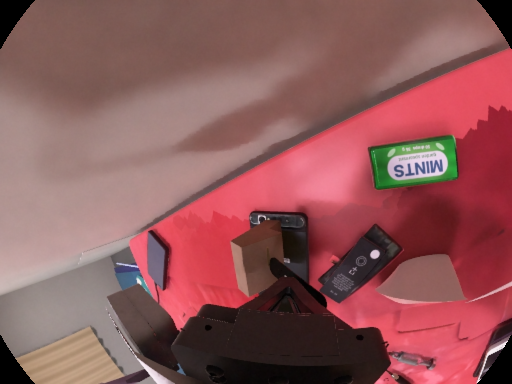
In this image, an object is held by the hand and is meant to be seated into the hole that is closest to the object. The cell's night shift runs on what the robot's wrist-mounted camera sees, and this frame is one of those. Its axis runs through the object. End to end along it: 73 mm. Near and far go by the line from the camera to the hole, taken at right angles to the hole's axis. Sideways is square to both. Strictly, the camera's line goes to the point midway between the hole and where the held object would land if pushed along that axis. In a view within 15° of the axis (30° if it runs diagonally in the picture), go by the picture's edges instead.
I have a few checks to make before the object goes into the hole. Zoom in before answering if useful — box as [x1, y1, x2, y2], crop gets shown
[220, 210, 320, 310]
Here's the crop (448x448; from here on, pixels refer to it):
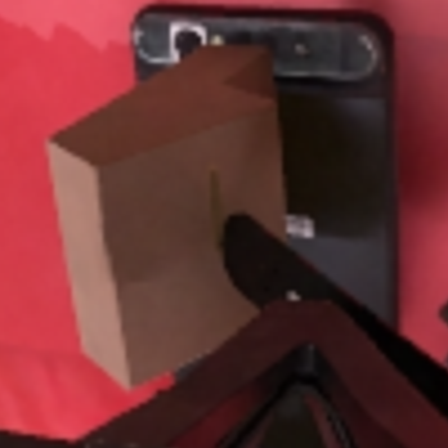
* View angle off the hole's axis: 42°
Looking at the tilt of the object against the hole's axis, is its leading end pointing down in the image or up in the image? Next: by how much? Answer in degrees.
9° up
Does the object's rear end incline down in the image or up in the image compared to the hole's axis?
Down
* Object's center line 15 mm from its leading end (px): (264,270)
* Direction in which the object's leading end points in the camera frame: [-0.47, -0.19, 0.86]
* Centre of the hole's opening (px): (217,211)
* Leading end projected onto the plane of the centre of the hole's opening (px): (210,228)
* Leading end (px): (223,235)
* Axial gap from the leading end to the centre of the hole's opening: 4.4 mm
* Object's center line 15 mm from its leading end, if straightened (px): (270,260)
